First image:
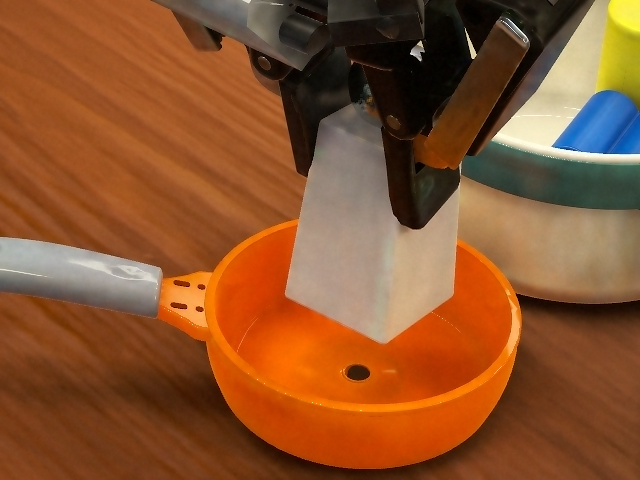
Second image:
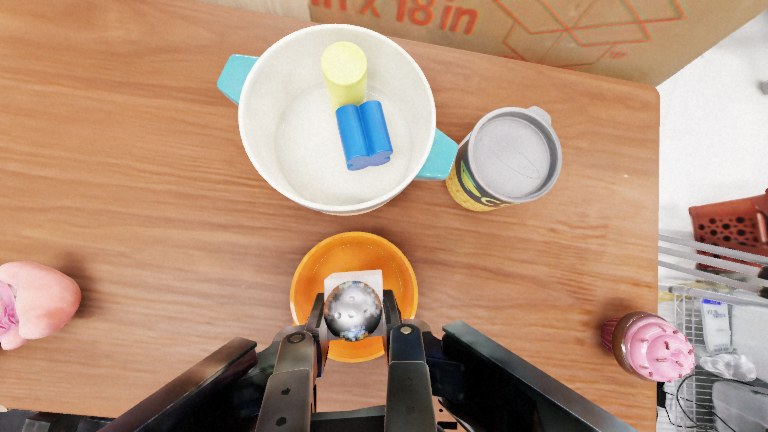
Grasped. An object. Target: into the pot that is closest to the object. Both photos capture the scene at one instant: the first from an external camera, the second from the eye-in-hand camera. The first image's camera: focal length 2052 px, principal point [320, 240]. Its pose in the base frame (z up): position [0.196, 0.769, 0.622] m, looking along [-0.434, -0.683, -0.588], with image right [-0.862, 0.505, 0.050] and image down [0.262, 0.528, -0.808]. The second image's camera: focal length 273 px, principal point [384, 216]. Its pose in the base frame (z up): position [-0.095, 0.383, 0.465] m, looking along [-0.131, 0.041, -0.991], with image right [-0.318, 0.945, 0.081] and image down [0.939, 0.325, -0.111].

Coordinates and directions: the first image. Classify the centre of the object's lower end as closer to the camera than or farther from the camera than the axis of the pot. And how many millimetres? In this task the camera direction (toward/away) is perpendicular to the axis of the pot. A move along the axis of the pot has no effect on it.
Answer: closer, 2 mm
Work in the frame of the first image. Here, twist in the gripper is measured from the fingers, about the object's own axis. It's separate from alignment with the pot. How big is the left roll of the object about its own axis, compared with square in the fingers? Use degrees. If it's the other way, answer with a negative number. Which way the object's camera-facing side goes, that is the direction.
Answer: -1
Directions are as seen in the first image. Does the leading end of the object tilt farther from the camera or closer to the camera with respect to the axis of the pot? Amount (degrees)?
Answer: closer, 5°
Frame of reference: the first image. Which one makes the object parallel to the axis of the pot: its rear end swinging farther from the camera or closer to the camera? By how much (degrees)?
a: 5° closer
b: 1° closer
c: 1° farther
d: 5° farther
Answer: a
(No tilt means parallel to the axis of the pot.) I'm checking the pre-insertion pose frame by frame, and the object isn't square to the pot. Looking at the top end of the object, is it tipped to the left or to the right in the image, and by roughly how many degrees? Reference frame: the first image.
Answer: To the right, about 2°
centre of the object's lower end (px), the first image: [369, 297]
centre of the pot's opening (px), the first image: [363, 307]
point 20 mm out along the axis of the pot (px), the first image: [367, 250]
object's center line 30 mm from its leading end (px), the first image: [381, 205]
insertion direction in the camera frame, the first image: [-0.05, 0.81, 0.59]
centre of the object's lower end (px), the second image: [358, 297]
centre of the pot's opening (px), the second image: [355, 295]
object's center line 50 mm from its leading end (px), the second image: [355, 305]
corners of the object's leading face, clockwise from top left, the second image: [331, 273], [381, 269], [385, 321], [333, 326]
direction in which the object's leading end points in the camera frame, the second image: [-0.06, 0.20, 0.98]
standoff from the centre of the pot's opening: 5 mm
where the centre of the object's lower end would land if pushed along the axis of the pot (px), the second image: [358, 295]
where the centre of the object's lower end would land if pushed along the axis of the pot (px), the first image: [368, 310]
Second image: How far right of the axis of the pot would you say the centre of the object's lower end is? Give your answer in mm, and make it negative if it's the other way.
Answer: +2
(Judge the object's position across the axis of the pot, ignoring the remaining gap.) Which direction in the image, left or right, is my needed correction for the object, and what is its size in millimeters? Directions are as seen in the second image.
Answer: Left, 2 mm
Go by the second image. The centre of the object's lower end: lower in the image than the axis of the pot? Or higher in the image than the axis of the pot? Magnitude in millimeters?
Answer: 0 mm
